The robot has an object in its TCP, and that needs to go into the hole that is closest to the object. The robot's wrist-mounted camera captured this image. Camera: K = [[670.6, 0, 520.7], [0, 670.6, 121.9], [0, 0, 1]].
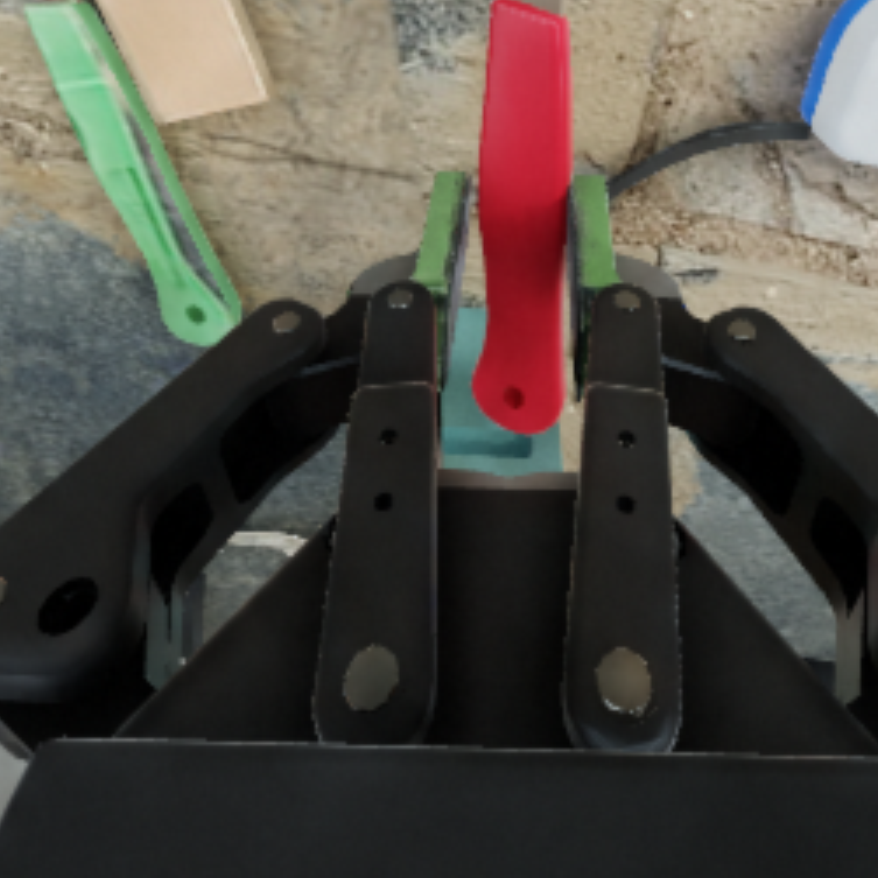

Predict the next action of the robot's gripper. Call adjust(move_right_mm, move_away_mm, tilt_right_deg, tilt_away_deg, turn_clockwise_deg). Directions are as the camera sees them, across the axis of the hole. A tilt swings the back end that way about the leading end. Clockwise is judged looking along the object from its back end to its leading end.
adjust(-8.4, -0.6, 4, 0, -20)
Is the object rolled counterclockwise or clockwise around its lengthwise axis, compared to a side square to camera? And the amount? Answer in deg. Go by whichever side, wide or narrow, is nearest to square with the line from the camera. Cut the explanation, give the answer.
clockwise, 19°
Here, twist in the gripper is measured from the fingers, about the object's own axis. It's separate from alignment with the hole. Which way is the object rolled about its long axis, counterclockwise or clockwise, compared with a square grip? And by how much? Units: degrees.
clockwise, 18°
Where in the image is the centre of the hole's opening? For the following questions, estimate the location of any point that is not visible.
(485, 442)
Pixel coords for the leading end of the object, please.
(517, 424)
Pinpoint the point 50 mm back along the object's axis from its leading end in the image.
(519, 278)
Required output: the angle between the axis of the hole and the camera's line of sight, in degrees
41°
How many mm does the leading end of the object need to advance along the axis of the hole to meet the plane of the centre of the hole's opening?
8 mm
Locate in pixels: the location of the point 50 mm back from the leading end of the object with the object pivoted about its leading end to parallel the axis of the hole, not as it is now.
(534, 279)
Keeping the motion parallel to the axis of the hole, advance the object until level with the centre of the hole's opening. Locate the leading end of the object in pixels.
(514, 443)
